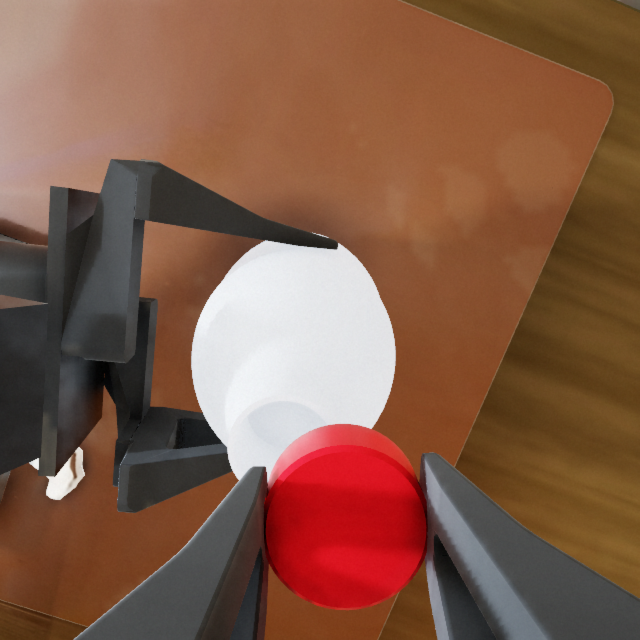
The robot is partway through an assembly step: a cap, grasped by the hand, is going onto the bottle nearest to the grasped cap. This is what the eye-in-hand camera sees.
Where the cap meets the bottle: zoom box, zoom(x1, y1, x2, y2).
zoom(150, 260, 520, 630)
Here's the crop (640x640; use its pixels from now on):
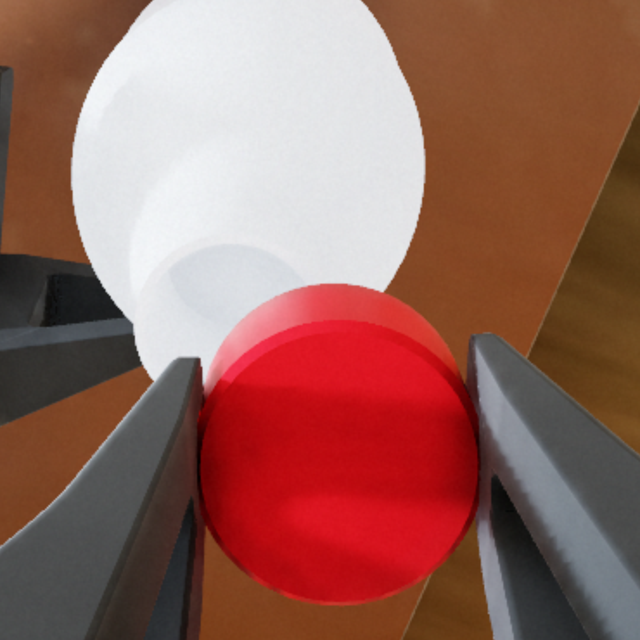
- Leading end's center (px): (333, 411)
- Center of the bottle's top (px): (231, 327)
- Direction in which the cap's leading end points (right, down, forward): [0.00, -0.07, 1.00]
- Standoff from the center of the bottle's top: 10 mm
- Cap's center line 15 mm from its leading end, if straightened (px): (340, 478)
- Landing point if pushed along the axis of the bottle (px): (329, 375)
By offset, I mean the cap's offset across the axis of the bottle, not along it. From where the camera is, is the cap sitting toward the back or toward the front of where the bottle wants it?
back
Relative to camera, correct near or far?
Near
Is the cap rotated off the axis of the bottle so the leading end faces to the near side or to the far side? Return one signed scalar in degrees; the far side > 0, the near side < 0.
5
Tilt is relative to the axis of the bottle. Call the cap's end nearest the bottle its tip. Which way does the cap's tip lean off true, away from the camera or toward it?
Away
